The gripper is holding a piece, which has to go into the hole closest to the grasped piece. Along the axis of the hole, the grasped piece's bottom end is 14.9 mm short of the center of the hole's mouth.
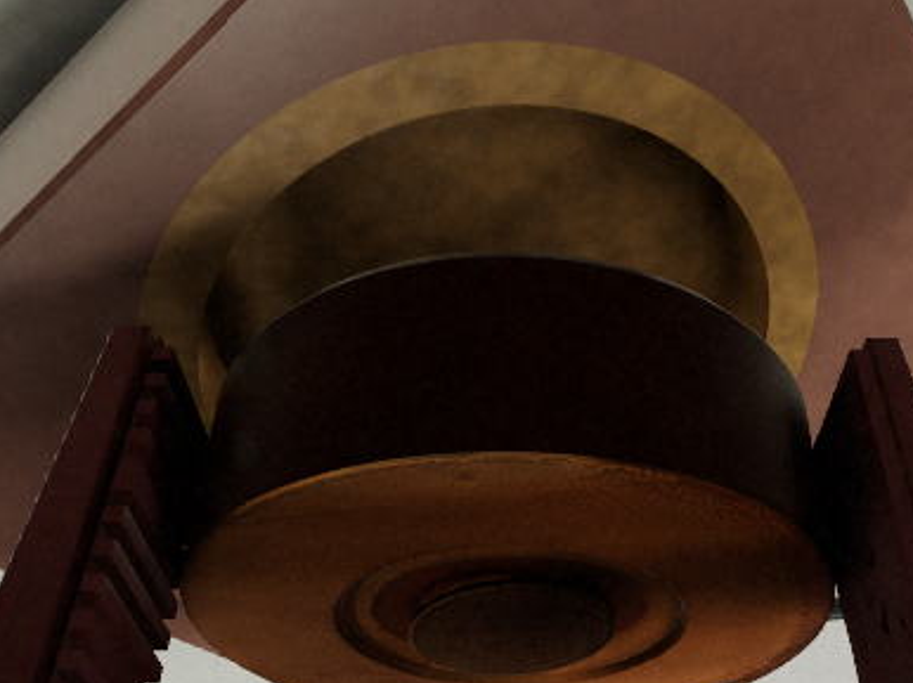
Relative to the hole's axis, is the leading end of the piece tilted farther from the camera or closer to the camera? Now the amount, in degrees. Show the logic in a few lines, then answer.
If it were straight, the piece would be seen about 45° from end-on
It's seen about 56° from end-on
Its back end leans 56 - 45 = 11° farther from the camera, so its leading end points closer to the camera
Answer: 11° closer
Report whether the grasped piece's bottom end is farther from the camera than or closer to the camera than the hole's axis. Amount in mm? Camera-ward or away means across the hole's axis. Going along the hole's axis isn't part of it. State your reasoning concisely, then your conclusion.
Leading end at (517, 440), hole at (500, 373)
Gap along the axis ≈ 14.9 mm
Pushed straight in, it lands at (499, 372)
Its miss has a component of 1.6 px closer to the camera
Scale that way ≈ 4.98 px/mm
Offset = 1.6 / 4.98 = 0.3 mm
Answer: 0.3 mm closer
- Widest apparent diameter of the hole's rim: 577 px
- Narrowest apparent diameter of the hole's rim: 442 px
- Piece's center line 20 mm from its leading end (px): (515, 567)
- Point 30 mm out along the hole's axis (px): (538, 520)
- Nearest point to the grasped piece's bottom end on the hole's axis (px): (517, 441)
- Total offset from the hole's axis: 0.3 mm
